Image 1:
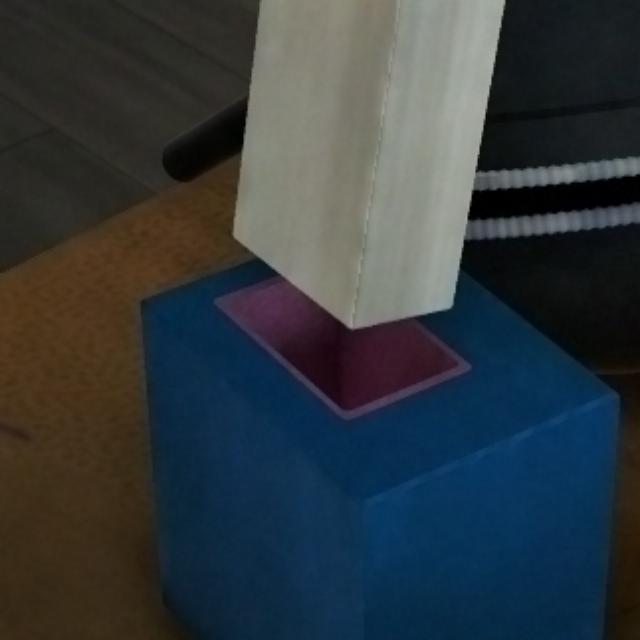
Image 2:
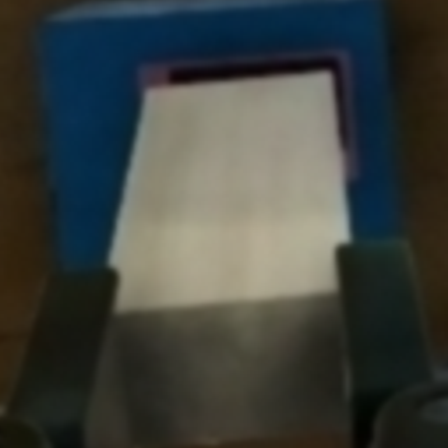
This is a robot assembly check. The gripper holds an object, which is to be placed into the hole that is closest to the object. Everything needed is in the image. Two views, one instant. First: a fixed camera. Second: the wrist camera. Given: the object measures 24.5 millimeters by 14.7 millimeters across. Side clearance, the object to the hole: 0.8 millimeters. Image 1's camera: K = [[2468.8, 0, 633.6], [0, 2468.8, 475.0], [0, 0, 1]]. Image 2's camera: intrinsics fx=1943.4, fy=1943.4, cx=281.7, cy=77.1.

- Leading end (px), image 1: (341, 273)
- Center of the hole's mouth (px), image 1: (341, 334)
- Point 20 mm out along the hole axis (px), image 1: (338, 190)
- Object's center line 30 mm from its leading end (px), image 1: (376, 32)
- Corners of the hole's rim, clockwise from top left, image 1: (223, 303), (337, 261), (461, 365), (345, 412)
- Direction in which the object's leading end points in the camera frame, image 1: [-0.19, 0.85, 0.50]
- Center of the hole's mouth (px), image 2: (248, 122)
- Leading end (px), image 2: (244, 131)
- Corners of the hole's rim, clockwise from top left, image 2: (148, 70), (339, 56), (348, 175), (158, 188)
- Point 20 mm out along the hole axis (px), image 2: (239, 141)
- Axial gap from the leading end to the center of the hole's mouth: 9 mm
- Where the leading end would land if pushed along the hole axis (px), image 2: (248, 123)
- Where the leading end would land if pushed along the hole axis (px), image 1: (342, 333)
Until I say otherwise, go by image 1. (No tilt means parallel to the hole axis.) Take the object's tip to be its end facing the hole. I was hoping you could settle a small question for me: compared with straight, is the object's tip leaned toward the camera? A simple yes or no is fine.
Yes
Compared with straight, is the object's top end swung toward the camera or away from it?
The top end is swung away from the camera.
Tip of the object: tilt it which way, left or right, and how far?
8.1° to the right
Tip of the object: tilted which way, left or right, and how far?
8.1° to the left
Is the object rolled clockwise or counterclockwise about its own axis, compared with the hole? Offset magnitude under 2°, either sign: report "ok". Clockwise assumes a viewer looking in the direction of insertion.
ok
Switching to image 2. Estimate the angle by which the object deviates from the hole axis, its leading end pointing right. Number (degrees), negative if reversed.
-2.4
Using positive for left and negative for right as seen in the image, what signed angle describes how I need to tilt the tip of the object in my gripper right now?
-2.4°
